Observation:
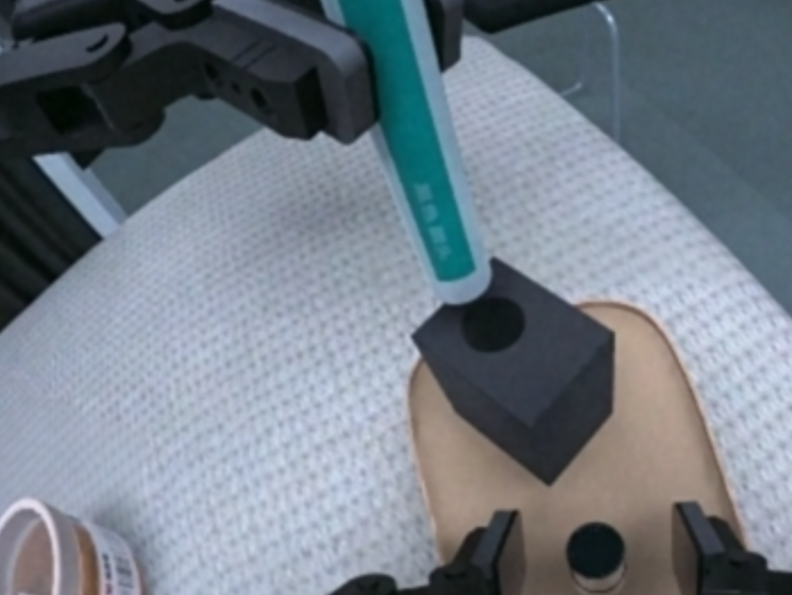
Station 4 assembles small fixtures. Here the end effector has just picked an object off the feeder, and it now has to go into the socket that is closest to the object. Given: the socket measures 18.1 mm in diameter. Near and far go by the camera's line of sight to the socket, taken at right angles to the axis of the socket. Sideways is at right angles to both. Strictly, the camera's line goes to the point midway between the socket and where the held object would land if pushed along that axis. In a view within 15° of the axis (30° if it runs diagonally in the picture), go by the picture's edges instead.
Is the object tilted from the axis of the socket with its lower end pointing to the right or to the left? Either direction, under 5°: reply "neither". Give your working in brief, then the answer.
Lower end at [460, 279]
50 mm back along its center line: [411, 127]
If it were straight, that would be at [406, 128]
The difference has a component of 4.3 px to the right
At about 5.13 px/mm, that's 4.3 / 5.13 = 0.8 mm
Its back end leans asin(0.8 / 50) = 1° that way, so its lower end points to the left
=> neither

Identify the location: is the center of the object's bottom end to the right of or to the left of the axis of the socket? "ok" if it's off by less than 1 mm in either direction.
Left

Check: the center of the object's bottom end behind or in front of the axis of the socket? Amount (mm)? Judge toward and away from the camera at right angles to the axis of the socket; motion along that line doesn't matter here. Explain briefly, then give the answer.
Lower end at [460, 279], socket at [492, 323]
Gap along the axis ≈ 12.3 mm
Pushed straight in, it lands at [470, 305]
Its miss has a component of 24.7 px away from the viewer
Scale that way ≈ 2.91 px/mm
Offset = 24.7 / 2.91 = 8.5 mm
=> Behind, 8.5 mm
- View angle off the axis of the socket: 35°
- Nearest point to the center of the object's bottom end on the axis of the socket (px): [484, 297]
